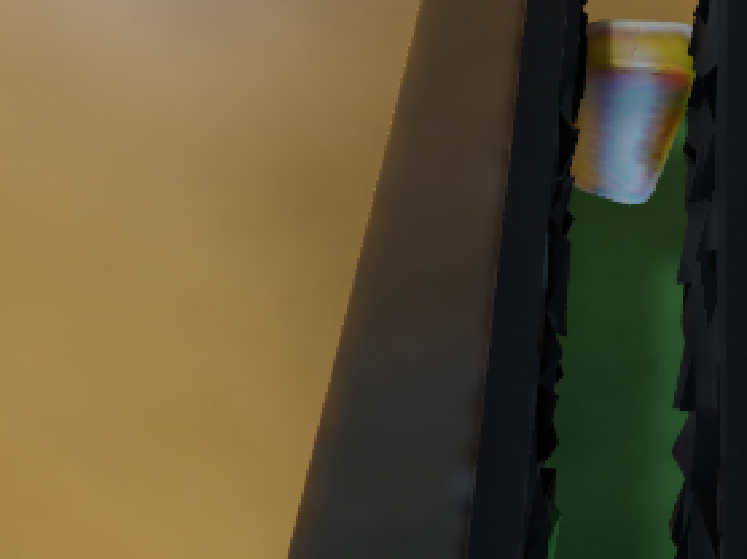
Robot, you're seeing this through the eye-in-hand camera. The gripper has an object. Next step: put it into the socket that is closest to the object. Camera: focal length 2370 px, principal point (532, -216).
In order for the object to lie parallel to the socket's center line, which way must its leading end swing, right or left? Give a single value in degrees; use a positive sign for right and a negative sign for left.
-4
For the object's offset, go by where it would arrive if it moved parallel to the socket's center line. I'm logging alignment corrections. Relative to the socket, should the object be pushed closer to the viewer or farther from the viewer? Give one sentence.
It should be pushed closer to the viewer.
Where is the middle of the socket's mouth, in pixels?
(496, 526)
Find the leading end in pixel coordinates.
(608, 186)
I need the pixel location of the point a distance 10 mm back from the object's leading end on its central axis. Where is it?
(633, 90)
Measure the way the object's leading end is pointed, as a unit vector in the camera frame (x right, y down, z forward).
[-0.12, 0.68, 0.72]
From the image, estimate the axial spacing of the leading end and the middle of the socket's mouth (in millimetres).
30.2
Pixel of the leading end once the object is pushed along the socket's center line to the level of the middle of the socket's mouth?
(519, 419)
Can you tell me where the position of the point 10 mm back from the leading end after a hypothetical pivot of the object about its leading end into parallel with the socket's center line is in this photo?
(644, 92)
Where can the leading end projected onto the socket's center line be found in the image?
(585, 300)
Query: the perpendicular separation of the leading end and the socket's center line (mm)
8.3
